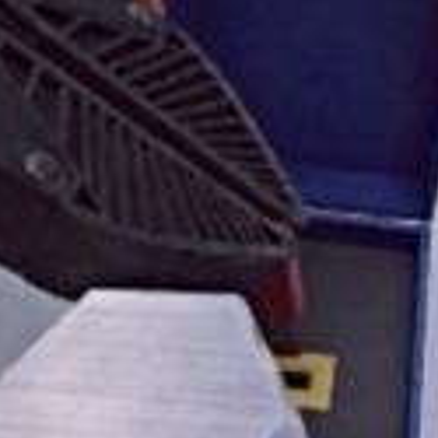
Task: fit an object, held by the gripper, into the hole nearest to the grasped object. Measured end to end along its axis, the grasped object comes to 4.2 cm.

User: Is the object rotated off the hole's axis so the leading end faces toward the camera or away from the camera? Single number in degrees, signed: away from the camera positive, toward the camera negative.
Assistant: -4
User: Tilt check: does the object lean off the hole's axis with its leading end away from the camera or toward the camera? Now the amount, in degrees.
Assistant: Toward, 4°
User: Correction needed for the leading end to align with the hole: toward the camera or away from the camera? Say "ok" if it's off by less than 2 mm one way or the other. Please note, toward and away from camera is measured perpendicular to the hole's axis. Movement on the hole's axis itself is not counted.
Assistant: ok
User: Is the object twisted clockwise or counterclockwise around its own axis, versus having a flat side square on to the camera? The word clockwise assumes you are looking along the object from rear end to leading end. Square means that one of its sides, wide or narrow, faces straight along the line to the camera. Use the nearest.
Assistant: Clockwise
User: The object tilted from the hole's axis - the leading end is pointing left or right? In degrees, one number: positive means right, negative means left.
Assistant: 6
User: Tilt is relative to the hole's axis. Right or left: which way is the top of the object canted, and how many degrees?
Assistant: Left, 6 degrees
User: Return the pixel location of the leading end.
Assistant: (280, 351)
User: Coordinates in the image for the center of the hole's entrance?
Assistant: (287, 377)
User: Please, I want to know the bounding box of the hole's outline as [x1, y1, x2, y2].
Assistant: [260, 362, 314, 391]
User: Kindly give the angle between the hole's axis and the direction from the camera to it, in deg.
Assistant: 31°
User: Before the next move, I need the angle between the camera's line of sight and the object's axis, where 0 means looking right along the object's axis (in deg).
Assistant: 38°
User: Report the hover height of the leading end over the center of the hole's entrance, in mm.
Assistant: 12.4 mm
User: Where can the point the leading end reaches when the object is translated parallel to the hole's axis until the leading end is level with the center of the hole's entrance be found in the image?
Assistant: (282, 374)
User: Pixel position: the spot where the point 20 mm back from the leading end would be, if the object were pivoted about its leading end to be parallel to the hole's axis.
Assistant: (276, 305)
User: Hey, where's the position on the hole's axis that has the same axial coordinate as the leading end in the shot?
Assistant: (286, 353)
